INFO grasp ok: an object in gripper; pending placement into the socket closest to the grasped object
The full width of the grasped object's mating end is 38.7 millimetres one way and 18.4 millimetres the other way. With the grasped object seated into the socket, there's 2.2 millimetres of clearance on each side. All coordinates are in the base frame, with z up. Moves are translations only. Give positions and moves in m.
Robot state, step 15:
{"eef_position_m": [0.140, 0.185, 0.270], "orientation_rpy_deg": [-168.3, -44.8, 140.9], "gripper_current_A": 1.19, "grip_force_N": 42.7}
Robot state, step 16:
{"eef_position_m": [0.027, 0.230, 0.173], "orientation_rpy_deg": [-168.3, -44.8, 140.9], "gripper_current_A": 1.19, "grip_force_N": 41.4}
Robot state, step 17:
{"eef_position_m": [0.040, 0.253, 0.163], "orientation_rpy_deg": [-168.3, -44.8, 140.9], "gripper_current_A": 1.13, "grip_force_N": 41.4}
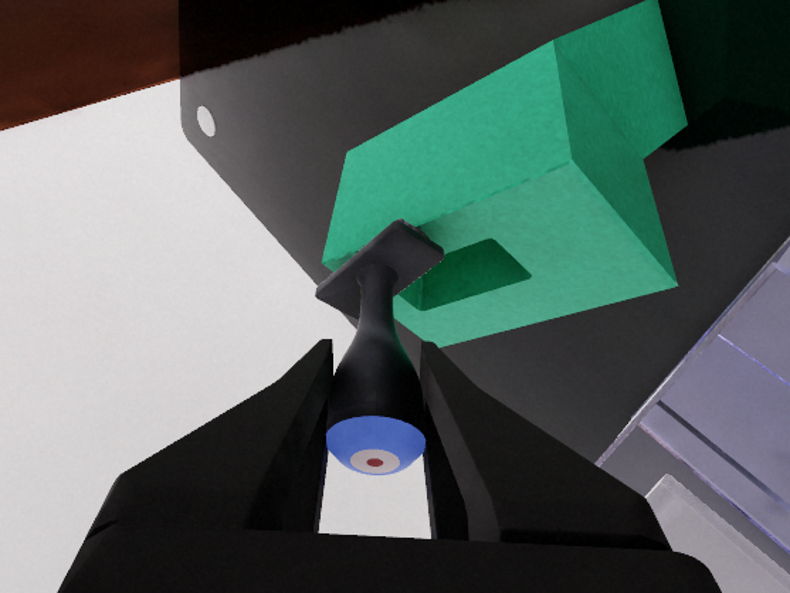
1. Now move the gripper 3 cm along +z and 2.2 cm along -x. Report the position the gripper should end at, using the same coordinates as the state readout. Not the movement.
[0.018, 0.253, 0.193]
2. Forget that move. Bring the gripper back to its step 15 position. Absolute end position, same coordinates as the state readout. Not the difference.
[0.140, 0.185, 0.270]
